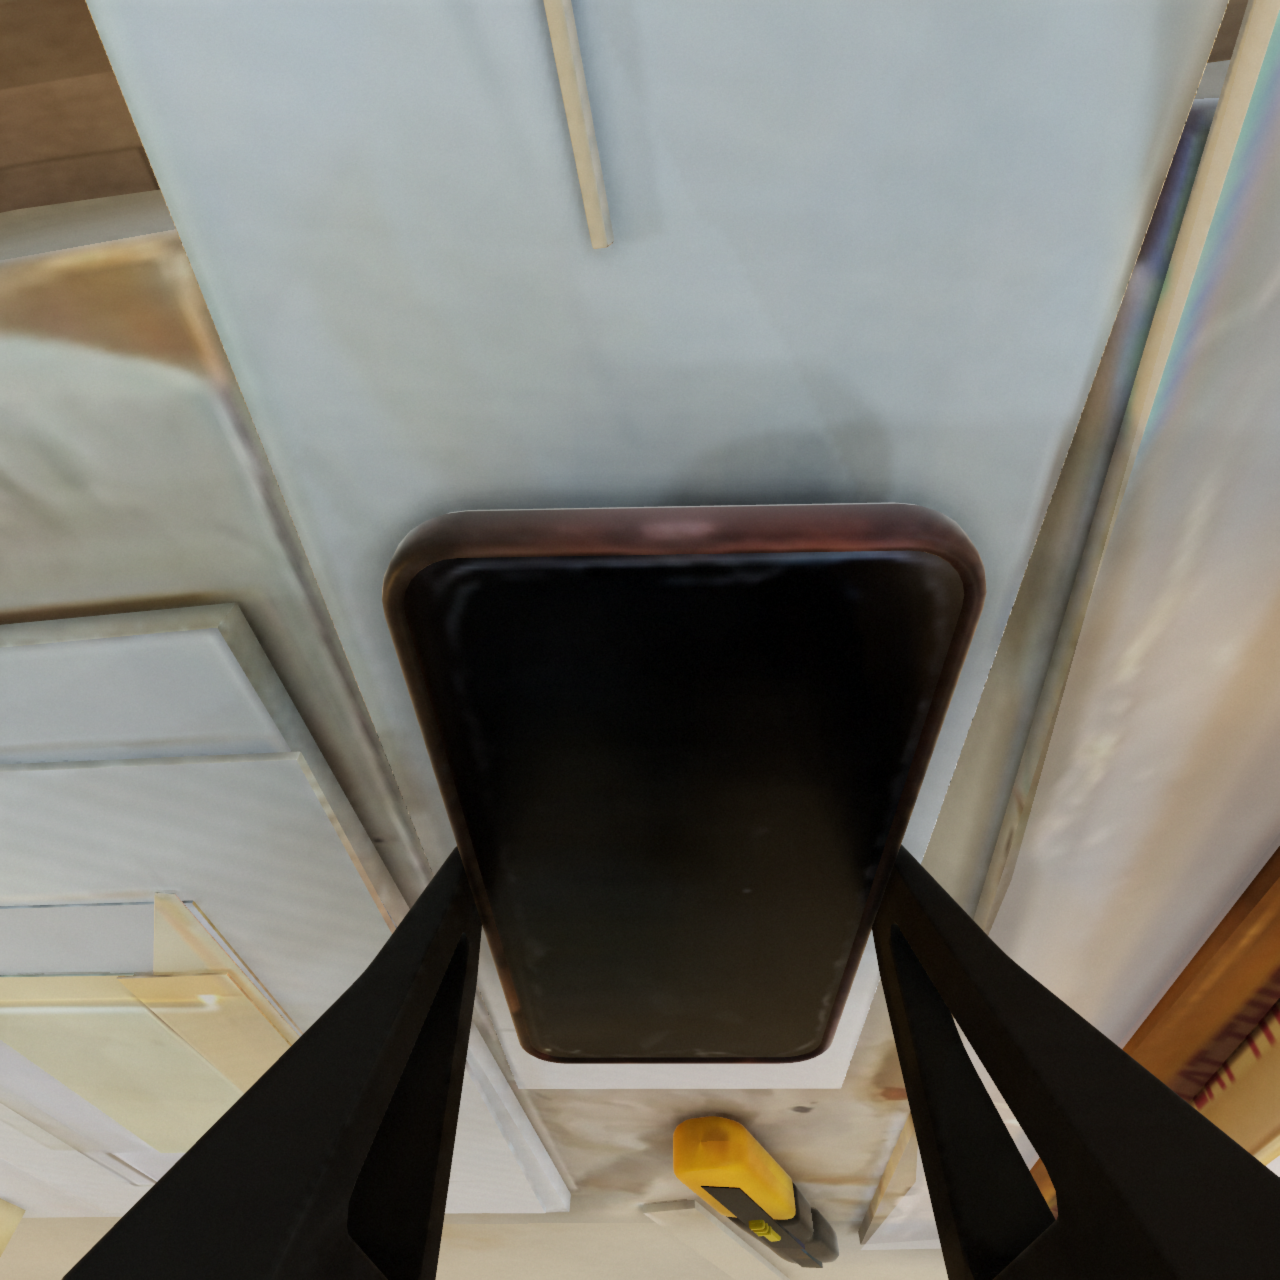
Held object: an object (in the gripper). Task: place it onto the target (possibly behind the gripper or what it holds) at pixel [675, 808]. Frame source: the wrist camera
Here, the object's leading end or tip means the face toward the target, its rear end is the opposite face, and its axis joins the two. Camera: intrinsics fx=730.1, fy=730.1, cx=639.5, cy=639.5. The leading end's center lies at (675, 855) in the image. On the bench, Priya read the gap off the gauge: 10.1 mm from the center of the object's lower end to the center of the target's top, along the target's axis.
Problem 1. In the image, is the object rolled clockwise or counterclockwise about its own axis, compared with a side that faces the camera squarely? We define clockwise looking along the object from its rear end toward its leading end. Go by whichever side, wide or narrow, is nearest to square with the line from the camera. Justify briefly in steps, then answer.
Across its leading end, its midline runs from (482, 856) to (871, 853)
Square to the camera, that would run from (483, 859) to (872, 850)
So it's rolled about 2° clockwise
Answer: clockwise
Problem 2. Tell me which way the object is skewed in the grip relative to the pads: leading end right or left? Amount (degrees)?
1 deg right
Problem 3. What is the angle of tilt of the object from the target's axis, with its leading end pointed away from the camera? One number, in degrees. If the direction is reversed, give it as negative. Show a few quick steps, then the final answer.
Leading end at (675, 855)
10 mm back along its center line: (677, 904)
If it were straight, that would be at (676, 903)
The difference has a component of 0.6 px away from the camera
At about 3.13 px/mm, that's 0.6 / 3.13 = 0.2 mm
Its rear end leans asin(0.2 / 10) = 1° that way, so its leading end points towards the camera
Answer: -1
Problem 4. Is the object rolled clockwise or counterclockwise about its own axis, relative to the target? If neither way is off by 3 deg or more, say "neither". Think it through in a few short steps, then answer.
Across its leading end, its midline runs from (482, 856) to (871, 853)
Matched to the target, that would run from (483, 859) to (872, 850)
So it's rolled about 2° clockwise
Answer: neither
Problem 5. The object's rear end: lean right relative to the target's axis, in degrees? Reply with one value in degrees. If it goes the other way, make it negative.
1
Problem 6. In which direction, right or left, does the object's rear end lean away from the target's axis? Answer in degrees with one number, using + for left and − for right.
-1
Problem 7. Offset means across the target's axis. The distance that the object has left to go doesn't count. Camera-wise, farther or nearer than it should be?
Farther
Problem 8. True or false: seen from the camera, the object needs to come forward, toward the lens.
True
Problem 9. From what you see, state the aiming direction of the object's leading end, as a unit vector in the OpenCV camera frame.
[0.01, -0.64, 0.77]
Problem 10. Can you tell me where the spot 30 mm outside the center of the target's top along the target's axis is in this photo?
(678, 954)
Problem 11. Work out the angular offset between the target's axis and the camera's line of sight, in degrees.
52
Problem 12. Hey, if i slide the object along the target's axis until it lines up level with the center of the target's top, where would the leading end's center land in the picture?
(675, 811)
